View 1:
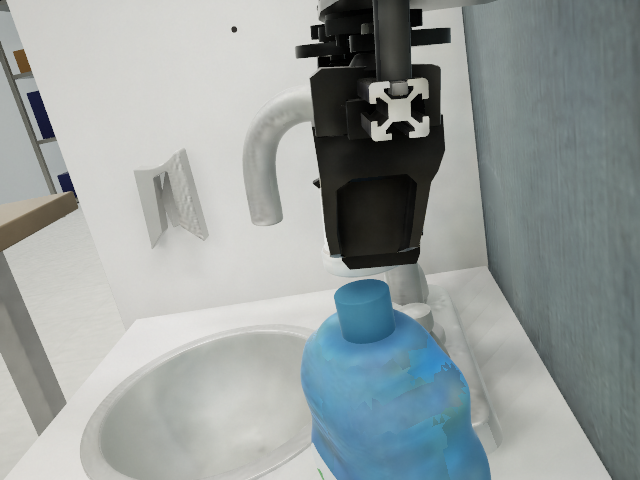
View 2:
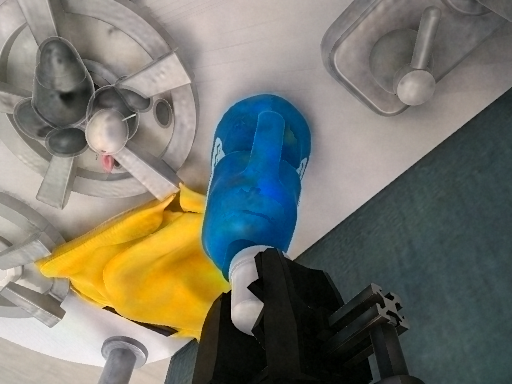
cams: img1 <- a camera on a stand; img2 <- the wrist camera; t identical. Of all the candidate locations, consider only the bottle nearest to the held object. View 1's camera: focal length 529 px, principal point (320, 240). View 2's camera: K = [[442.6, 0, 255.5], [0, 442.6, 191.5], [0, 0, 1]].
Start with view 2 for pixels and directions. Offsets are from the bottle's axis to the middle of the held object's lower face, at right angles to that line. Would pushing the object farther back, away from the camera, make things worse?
No
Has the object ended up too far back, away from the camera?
No
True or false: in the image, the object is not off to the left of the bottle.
True
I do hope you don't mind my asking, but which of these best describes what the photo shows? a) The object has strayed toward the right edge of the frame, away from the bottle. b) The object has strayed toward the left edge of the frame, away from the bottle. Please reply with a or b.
a
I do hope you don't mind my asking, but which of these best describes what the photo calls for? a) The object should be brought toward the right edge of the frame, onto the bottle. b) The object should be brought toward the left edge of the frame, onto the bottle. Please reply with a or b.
b
